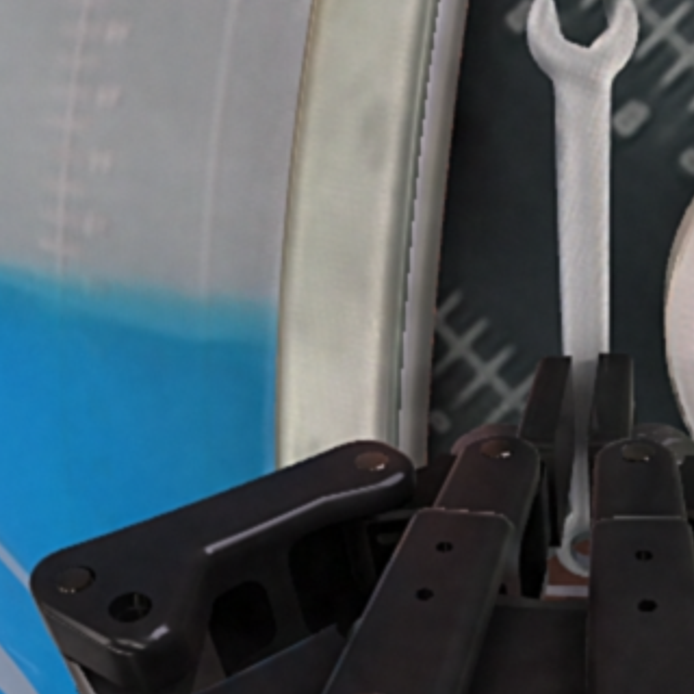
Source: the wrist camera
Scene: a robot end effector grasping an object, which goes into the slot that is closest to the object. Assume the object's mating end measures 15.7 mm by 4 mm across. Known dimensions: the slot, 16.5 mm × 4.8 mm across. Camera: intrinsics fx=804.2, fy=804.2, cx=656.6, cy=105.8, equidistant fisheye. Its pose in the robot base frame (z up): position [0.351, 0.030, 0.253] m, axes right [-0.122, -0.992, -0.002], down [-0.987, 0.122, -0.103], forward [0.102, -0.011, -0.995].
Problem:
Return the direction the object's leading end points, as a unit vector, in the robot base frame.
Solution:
[-0.98, 0.13, -0.18]
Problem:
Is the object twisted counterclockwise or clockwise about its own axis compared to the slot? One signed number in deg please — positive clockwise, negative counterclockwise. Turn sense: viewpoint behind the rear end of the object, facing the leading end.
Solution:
-3
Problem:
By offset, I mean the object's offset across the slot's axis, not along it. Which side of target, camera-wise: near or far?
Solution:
Near.
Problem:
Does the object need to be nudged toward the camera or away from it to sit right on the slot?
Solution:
Away from it
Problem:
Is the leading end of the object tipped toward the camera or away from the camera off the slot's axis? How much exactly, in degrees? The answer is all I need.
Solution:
10 degrees away
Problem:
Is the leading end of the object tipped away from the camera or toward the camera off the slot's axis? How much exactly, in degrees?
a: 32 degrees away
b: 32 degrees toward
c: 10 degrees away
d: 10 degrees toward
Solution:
c
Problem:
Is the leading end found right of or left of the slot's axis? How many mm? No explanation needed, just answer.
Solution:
4.2 mm right
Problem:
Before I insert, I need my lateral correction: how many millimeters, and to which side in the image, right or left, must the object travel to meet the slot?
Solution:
4.2 mm, left
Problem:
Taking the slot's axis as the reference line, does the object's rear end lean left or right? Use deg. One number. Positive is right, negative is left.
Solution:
0
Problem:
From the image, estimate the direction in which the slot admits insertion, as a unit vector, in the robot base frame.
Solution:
[-0.99, 0.11, 0.00]
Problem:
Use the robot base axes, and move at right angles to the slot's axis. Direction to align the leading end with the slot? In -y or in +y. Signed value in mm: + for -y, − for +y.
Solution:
-5.3
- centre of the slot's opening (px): [575, 591]
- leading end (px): [592, 571]
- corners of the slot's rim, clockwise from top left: [542, 585], [609, 587], [608, 596], [539, 594]
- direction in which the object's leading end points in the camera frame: [0.00, 1.00, 0.07]
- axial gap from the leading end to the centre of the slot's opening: 10.8 mm
